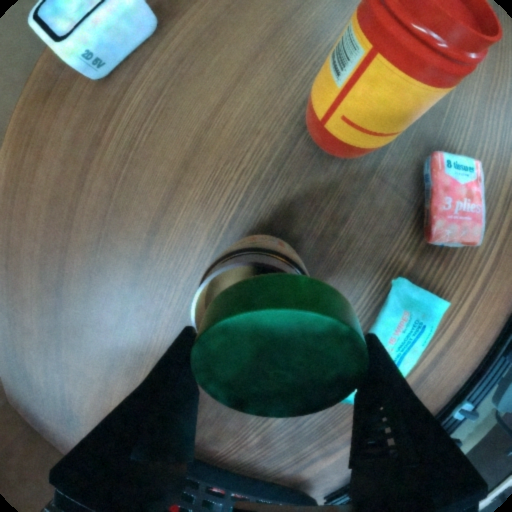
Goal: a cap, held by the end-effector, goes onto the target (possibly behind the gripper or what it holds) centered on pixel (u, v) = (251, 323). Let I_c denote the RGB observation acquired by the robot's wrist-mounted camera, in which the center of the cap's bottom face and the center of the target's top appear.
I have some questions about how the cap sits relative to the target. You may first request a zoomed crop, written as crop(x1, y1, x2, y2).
crop(100, 190, 400, 490)
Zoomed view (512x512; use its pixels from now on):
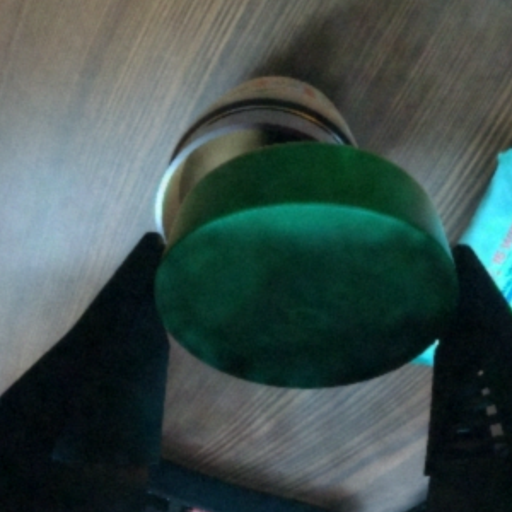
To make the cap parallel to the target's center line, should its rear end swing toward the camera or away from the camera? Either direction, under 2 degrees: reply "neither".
toward
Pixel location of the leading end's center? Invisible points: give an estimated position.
[307, 259]
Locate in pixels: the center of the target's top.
[258, 227]
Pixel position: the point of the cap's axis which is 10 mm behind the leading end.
[306, 289]
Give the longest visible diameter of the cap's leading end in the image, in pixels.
267
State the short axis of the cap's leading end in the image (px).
192
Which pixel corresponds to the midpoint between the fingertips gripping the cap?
[307, 256]
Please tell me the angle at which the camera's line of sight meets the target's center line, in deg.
28
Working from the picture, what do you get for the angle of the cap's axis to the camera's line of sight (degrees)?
45
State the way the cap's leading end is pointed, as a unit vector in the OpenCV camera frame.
[0.09, -0.42, 0.90]
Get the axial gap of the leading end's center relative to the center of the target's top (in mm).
11.9
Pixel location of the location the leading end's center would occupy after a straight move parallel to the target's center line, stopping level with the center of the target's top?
[306, 236]
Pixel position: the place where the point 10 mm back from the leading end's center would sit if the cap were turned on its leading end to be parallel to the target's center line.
[307, 281]
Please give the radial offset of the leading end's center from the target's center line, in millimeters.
13.2
